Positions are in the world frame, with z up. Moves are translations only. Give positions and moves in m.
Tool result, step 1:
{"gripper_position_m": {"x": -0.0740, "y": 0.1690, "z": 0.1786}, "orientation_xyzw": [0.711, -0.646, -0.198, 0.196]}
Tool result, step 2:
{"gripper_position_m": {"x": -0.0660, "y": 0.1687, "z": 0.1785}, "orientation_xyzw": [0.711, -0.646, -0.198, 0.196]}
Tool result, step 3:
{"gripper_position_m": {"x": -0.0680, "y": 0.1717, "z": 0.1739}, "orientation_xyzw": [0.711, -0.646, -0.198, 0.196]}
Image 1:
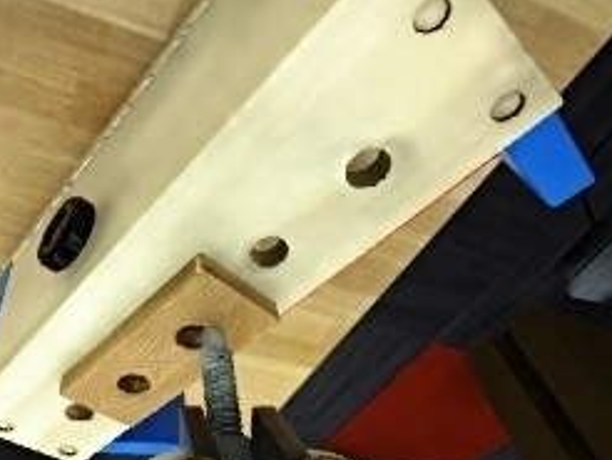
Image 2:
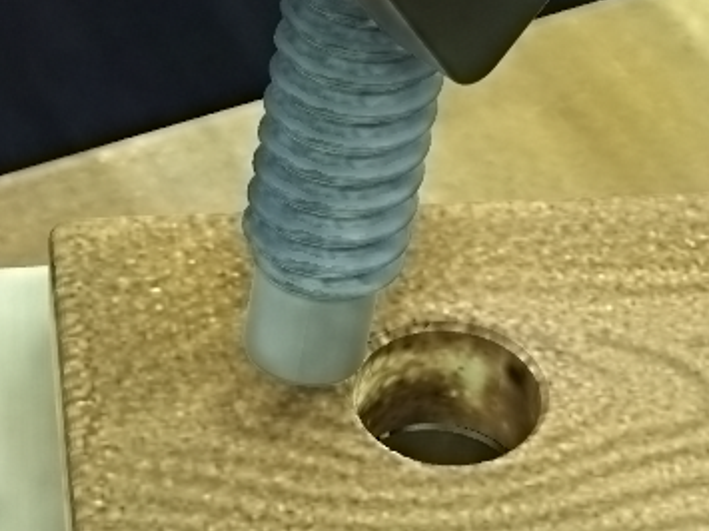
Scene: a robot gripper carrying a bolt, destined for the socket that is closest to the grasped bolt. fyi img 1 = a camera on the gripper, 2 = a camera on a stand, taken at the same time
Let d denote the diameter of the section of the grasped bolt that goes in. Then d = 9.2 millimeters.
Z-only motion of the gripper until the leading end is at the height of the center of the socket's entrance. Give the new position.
{"x": -0.0680, "y": 0.1717, "z": 0.1692}
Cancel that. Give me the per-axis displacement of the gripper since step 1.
{"x": 0.0060, "y": 0.0027, "z": -0.0047}
